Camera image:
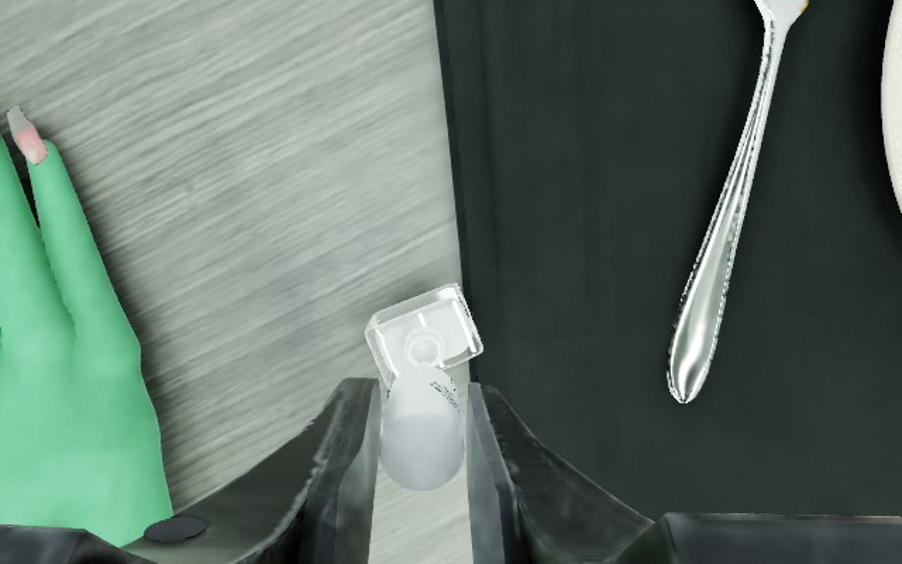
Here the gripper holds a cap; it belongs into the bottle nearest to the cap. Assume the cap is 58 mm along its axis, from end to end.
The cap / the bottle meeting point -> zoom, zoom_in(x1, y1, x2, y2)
zoom_in(360, 290, 510, 440)
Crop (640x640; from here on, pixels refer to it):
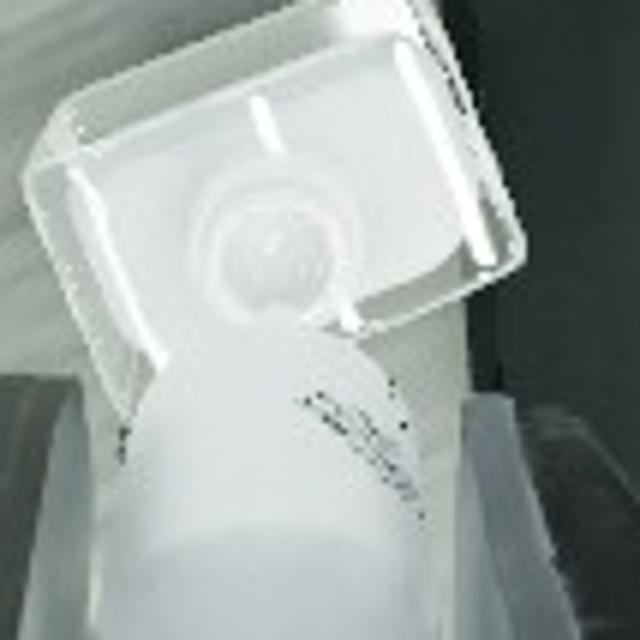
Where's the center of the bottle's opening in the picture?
[276, 264]
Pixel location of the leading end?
[275, 321]
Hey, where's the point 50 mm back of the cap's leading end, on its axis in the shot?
[267, 627]
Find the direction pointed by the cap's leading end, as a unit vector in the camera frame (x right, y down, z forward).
[-0.03, -0.15, 0.99]
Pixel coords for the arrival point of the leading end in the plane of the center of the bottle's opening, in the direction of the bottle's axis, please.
[274, 294]
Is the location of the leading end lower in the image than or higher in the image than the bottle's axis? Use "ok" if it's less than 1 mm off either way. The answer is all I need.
Lower
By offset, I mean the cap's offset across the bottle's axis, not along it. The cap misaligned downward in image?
Yes
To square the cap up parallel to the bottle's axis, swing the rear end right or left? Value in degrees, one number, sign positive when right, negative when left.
1
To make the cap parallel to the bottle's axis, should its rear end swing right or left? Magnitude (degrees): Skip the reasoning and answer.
Right, 1 deg
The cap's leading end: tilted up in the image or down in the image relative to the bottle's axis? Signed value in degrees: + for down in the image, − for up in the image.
-1
